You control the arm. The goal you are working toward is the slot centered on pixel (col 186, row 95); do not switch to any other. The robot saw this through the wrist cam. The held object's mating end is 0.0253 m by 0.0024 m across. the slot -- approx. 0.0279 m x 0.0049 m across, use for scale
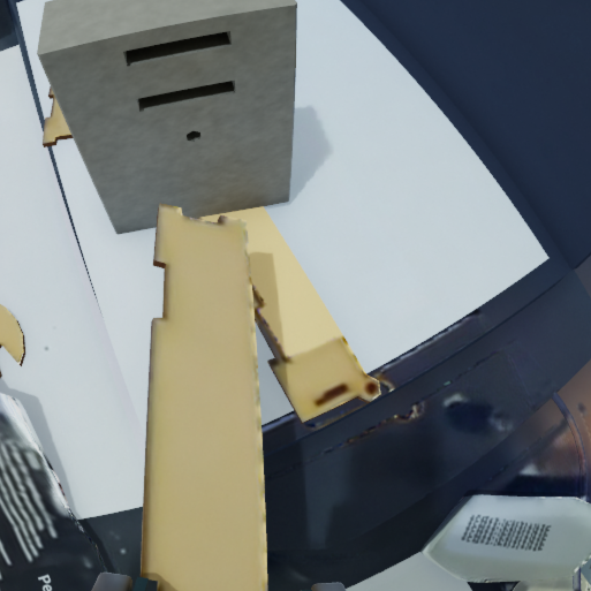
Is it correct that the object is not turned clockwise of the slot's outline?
No
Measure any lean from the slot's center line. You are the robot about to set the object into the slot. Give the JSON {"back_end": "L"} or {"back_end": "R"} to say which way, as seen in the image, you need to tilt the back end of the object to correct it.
{"back_end": "R"}
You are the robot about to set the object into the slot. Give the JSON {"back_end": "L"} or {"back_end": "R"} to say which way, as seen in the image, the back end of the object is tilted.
{"back_end": "L"}
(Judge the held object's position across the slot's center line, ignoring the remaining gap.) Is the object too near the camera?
No
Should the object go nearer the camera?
Yes
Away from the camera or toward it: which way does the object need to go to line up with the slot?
toward
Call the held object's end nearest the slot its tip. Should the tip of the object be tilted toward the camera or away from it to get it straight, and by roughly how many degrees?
Toward the camera, 6°
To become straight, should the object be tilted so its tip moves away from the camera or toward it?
It should be tilted so its tip moves toward the camera.
